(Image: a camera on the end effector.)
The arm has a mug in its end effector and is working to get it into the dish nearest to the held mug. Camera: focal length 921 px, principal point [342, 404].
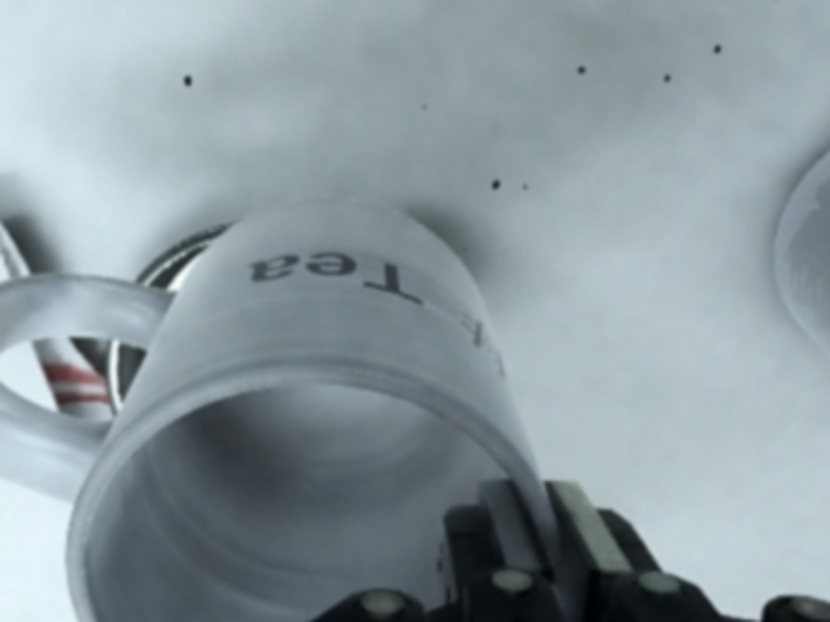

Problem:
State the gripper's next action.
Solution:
Tilt the mug's back end 2.6 degrees closer to the camera, pivoting on its leading end. Shift the mug 13.3 mm left and 24.3 mm farther from the camera. Then guide it straight in.
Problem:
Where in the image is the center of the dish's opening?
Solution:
[272, 388]
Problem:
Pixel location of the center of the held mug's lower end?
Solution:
[329, 353]
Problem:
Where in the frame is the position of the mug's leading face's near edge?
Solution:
[362, 199]
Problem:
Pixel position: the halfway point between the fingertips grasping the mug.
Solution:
[520, 531]
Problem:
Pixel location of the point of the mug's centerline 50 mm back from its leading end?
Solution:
[322, 453]
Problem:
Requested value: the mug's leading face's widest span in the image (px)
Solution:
319 px
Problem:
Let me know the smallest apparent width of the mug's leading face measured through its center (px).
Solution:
290 px
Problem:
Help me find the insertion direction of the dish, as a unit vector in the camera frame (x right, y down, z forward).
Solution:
[0.03, -0.42, 0.91]
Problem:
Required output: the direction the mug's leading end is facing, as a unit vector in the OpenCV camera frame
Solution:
[0.02, -0.46, 0.89]
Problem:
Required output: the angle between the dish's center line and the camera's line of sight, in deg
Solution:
24.4 degrees
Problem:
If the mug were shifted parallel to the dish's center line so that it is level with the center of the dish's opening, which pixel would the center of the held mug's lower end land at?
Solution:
[333, 319]
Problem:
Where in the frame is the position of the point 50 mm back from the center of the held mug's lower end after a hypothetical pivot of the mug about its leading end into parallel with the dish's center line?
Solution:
[318, 442]
